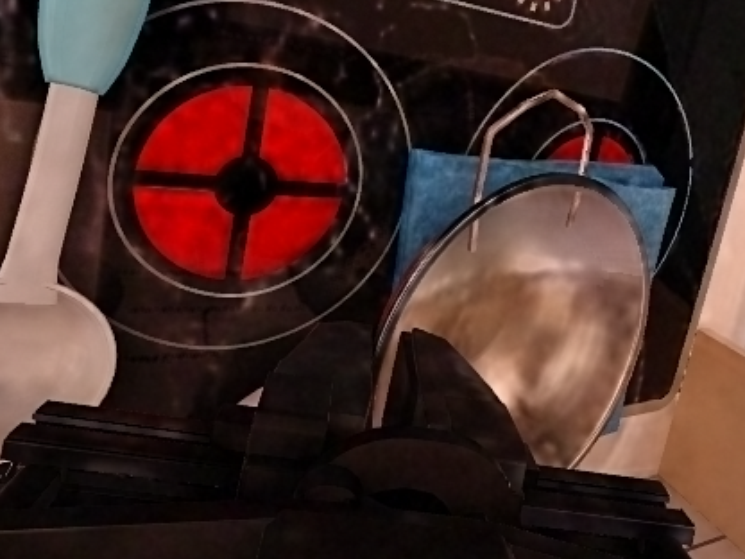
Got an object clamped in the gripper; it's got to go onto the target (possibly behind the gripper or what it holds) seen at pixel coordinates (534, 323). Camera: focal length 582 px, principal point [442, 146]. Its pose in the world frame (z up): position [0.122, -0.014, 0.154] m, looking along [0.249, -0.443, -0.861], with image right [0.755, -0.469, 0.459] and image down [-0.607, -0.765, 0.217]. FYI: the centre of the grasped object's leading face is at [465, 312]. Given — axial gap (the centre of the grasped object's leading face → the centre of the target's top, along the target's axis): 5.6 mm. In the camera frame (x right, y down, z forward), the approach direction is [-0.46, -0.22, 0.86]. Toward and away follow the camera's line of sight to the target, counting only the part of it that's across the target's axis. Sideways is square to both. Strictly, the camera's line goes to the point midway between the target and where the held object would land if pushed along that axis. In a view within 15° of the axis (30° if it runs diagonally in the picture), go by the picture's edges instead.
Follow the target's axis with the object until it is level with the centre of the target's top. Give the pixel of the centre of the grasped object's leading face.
[456, 304]

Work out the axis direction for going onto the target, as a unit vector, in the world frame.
[0.00, 0.00, -1.00]

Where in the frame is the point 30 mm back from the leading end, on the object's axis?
[535, 361]

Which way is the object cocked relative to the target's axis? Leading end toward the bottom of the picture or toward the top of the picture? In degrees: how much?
down, 6°

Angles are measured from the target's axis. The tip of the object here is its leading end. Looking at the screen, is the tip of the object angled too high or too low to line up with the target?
Too low

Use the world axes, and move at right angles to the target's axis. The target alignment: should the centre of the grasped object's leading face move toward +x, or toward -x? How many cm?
+x, 1.79 cm

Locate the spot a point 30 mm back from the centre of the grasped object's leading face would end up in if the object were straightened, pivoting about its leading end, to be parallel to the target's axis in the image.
[522, 366]

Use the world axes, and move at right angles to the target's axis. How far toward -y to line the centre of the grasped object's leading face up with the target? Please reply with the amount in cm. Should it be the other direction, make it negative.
2.88

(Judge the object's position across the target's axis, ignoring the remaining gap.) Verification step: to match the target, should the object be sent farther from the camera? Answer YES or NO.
YES

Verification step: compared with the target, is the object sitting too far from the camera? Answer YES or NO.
NO

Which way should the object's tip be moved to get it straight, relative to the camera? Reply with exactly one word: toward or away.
away

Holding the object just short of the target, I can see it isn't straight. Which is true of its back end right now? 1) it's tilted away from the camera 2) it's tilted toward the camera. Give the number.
1

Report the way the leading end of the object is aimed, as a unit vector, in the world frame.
[-0.12, 0.07, -0.99]

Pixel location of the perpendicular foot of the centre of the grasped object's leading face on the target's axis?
[545, 331]

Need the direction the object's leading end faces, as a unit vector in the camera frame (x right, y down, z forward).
[-0.58, -0.20, 0.79]

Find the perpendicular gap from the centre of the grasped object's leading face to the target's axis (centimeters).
3.39 cm
